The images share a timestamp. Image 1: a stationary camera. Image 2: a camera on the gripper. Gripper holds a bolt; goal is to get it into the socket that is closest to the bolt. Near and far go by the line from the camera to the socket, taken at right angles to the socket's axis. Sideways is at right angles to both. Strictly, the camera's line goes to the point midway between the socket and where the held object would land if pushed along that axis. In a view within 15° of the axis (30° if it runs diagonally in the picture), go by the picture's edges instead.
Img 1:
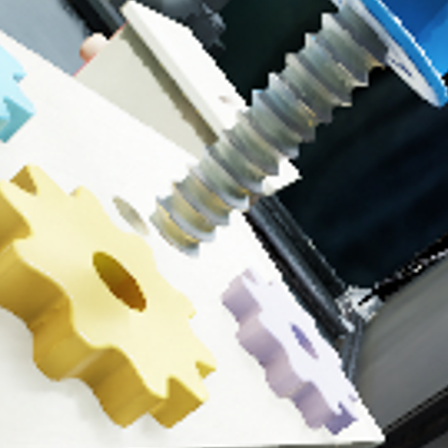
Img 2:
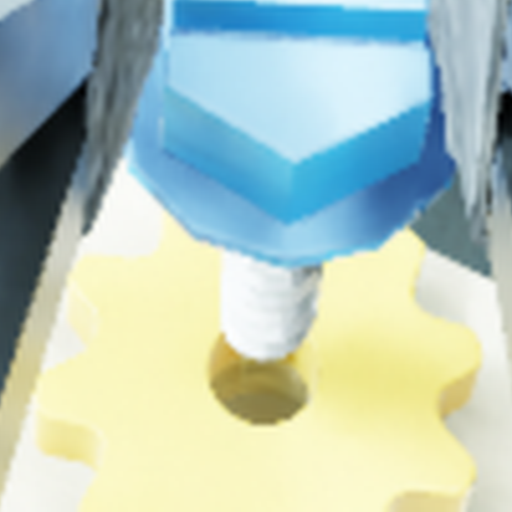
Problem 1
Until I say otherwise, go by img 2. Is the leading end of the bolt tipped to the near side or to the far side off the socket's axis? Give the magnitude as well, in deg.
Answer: 6° to the far side

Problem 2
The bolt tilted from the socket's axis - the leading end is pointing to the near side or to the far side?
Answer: far side

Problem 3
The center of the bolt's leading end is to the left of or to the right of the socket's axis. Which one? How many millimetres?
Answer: 0.5 mm left

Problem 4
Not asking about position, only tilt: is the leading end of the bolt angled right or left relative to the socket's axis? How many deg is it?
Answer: 1° right
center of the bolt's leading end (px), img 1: (171, 238)
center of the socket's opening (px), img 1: (120, 281)
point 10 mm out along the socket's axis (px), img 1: (160, 246)
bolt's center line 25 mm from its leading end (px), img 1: (272, 132)
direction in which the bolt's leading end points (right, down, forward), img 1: [-0.70, 0.64, 0.32]
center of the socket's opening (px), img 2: (263, 368)
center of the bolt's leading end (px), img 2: (269, 310)
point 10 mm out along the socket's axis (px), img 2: (271, 323)
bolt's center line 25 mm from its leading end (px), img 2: (281, 203)
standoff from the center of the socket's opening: 12.5 mm
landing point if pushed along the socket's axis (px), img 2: (260, 366)
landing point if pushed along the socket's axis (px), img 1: (121, 281)
